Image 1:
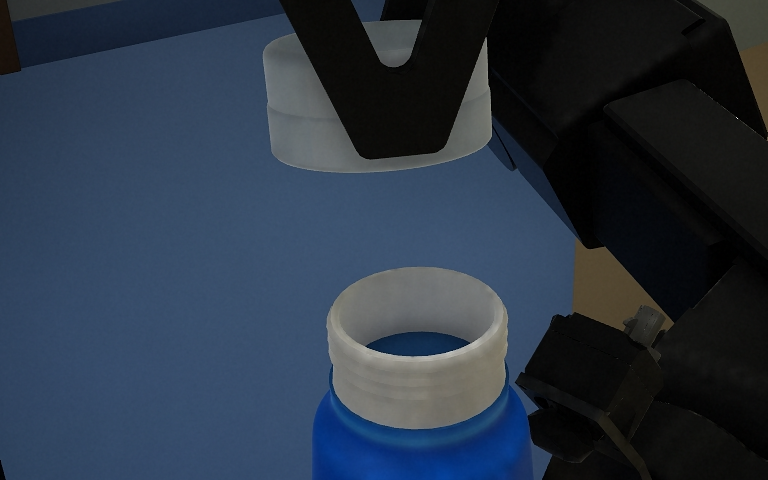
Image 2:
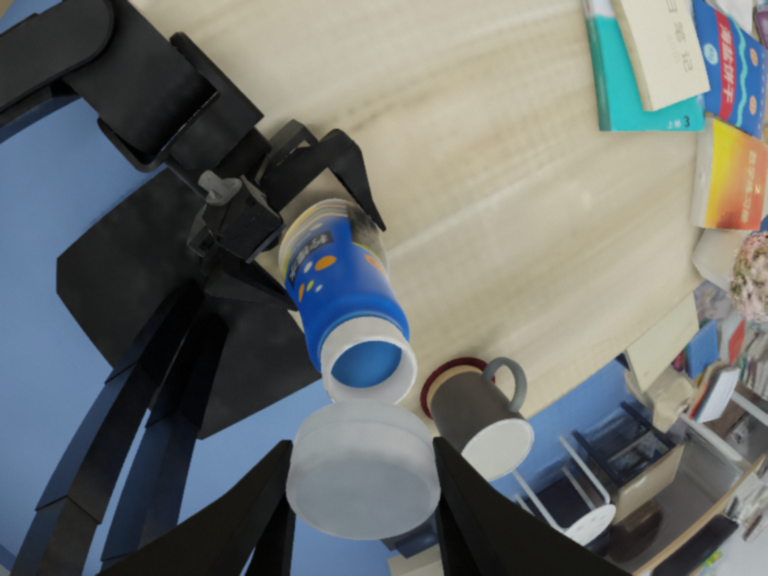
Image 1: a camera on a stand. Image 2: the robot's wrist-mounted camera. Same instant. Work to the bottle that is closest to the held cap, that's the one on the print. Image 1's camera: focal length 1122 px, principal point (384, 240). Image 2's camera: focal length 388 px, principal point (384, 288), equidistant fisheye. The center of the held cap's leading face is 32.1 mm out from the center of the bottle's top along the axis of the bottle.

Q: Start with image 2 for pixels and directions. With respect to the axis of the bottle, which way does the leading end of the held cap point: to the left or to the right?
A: Right
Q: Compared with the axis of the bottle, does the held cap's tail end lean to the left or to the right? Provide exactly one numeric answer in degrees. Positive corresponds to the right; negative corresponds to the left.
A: -10.5
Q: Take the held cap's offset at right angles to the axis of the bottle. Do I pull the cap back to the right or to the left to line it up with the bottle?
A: right
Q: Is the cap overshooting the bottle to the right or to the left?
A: left
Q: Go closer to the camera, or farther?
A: Closer.
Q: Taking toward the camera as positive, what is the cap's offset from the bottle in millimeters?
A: -2.7 mm
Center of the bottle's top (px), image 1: (416, 310)
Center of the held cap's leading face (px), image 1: (381, 143)
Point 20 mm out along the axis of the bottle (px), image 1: (413, 220)
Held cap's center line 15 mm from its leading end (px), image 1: (375, 63)
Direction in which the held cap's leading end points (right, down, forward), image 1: [0.07, 0.94, 0.32]
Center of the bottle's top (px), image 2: (371, 377)
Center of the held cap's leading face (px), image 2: (363, 450)
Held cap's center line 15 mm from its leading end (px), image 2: (363, 489)
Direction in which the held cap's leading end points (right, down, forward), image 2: [-0.03, -0.37, 0.93]
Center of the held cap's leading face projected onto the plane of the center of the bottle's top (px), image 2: (348, 390)
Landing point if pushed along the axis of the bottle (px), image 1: (388, 289)
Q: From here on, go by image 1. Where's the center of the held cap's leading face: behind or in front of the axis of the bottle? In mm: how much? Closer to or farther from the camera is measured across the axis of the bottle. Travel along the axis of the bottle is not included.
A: 8.3 mm behind
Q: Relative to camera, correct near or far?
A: Near
